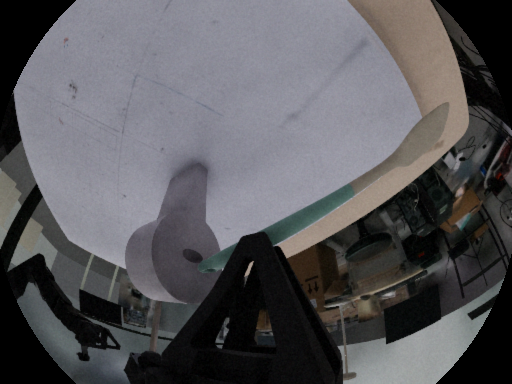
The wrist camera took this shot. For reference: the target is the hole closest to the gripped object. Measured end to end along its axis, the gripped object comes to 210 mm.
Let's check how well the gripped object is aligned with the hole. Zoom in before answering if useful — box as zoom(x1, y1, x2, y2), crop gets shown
zoom(160, 220, 260, 320)
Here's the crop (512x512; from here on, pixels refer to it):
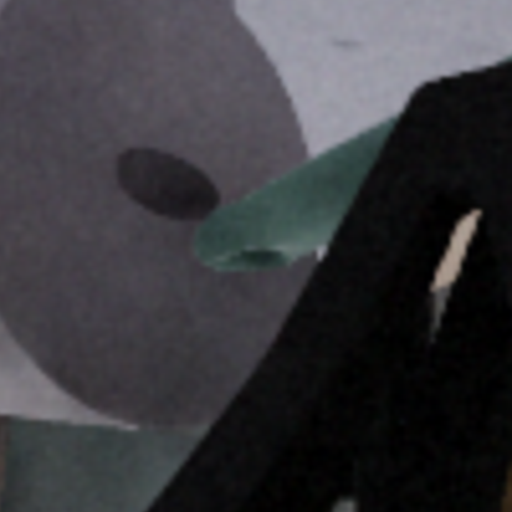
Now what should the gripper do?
Swing the gripped object's back end 13 degrees toward the bottom of the picture and 7 degrees to the near side, pivoting on its leading end. Move the gripped object 1.05 cm toward the top of the picture and 0.29 cm to the far side. Then push it straight in.
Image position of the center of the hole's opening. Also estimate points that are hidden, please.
[169, 185]
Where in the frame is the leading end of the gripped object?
[205, 257]
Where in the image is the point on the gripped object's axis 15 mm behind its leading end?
[291, 219]
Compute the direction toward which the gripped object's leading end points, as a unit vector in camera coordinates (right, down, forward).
[-0.85, 0.50, 0.18]
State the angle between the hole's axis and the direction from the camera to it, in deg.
44 degrees
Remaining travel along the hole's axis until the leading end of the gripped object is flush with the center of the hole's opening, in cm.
0.71 cm
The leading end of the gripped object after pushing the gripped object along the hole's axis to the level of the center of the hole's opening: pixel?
[169, 261]
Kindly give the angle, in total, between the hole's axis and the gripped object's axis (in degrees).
14 degrees
